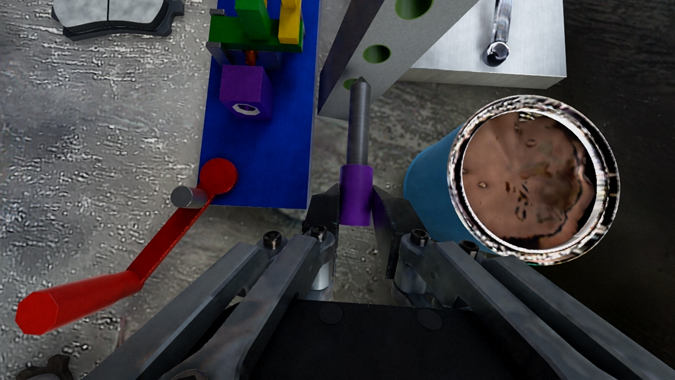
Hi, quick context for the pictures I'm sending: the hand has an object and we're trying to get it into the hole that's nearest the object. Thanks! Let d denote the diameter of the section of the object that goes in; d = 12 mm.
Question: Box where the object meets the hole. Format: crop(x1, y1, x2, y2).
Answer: crop(290, 20, 420, 150)
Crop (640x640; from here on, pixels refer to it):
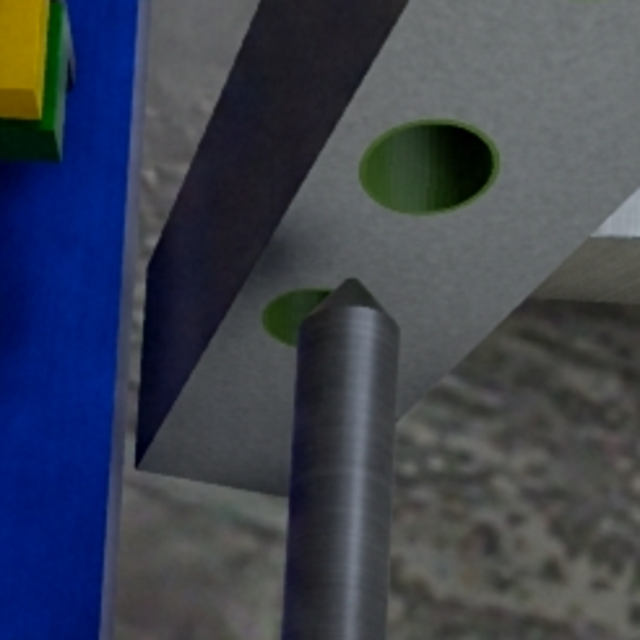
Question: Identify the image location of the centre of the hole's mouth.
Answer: [428, 169]
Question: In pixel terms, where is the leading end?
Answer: [351, 282]
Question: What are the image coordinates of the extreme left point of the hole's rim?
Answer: [364, 171]
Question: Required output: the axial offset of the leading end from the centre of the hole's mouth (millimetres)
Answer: 11.3
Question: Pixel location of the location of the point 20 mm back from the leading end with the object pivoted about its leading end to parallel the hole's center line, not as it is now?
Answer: [344, 445]
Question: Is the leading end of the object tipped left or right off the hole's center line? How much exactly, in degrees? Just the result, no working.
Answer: 0.5° right
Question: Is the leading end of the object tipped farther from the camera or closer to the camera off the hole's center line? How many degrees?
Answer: 1.0° closer
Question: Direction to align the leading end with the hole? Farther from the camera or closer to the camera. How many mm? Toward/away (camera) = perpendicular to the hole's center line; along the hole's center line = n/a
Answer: 3.6 mm closer
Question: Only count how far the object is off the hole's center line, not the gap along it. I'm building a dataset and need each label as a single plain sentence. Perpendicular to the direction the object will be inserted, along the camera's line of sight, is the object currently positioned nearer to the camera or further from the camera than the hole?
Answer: It is positioned further from the camera.
